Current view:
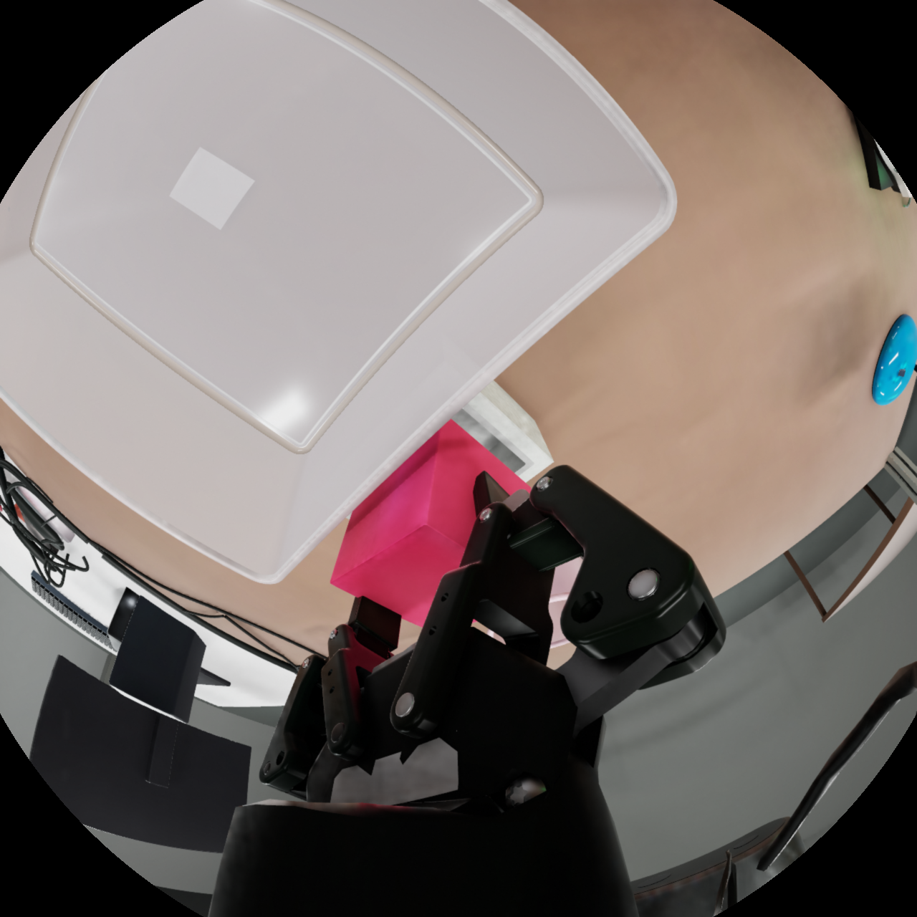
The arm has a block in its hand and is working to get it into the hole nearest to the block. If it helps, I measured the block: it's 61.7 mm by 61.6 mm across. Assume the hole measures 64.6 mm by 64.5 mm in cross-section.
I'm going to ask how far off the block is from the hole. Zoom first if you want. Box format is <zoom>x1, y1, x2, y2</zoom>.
<zoom>290, 290, 640, 640</zoom>
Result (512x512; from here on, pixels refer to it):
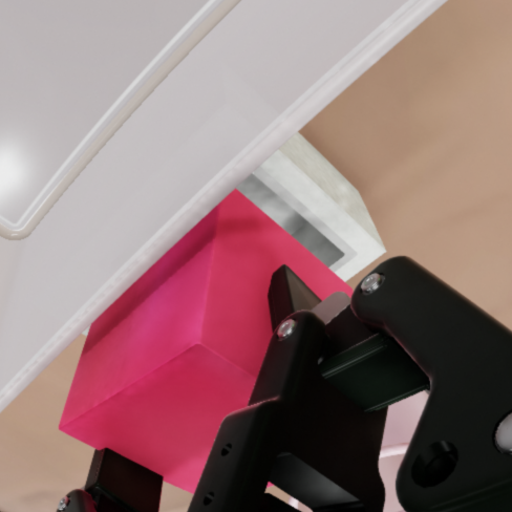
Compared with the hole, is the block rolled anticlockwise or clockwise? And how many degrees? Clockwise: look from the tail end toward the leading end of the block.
0.9 degrees anticlockwise
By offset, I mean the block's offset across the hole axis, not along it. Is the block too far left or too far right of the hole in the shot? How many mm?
Left, 1.2 mm
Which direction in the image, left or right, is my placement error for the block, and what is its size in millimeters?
Left, 1.2 mm
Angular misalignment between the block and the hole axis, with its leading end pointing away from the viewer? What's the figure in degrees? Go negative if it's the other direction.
-1.7
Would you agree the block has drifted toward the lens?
Yes
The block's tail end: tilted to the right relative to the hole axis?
no
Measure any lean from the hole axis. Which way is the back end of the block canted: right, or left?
It's canted left.
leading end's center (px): [227, 284]
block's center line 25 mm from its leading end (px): [221, 340]
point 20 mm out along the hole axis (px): [232, 295]
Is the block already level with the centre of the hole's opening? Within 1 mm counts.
no
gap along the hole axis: 20.0 mm
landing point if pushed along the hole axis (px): [224, 248]
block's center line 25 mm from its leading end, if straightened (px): [232, 338]
